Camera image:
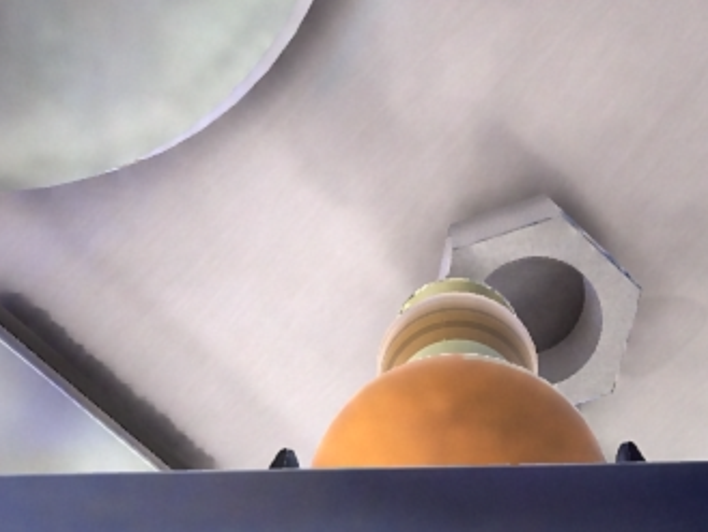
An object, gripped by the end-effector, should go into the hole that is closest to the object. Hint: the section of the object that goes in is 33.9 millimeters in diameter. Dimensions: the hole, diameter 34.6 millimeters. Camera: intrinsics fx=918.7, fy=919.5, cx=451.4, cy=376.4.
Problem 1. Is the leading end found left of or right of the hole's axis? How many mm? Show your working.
Leading end at (456, 341), hole at (534, 323)
Gap along the axis ≈ 21.7 mm
Pushed straight in, it lands at (454, 317)
Its miss has a component of 76.3 px left
Scale that way ≈ 3.93 px/mm
Offset = 76.3 / 3.93 = 19.4 mm
Answer: left, 19.4 mm

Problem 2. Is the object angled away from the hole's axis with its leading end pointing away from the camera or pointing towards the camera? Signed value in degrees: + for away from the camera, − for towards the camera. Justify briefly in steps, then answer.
If it were straight, the object would be seen about 16° from end-on
It's seen about 17° from end-on
Its tail end leans 17 - 16 = 1° away from the camera, so its leading end points towards the camera
Answer: -1

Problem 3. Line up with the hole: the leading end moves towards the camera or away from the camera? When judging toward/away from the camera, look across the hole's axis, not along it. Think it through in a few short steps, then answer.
Leading end at (456, 341), hole at (534, 323)
Gap along the axis ≈ 21.7 mm
Pushed straight in, it lands at (454, 317)
Its miss has a component of 25.1 px towards the camera
Scale that way ≈ 3.79 px/mm
Offset = 25.1 / 3.79 = 6.6 mm
Answer: away

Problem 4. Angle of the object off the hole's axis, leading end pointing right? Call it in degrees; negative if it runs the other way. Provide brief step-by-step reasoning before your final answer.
Leading end at (456, 341)
50 mm back along its center line: (457, 422)
If it were straight, that would be at (462, 418)
The difference has a component of 5.7 px left
At about 5.54 px/mm, that's 5.7 / 5.54 = 1.0 mm
Its tail end leans asin(1.0 / 50) = 1° that way, so its leading end points right
Answer: 1
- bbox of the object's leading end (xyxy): [392, 278, 520, 401]
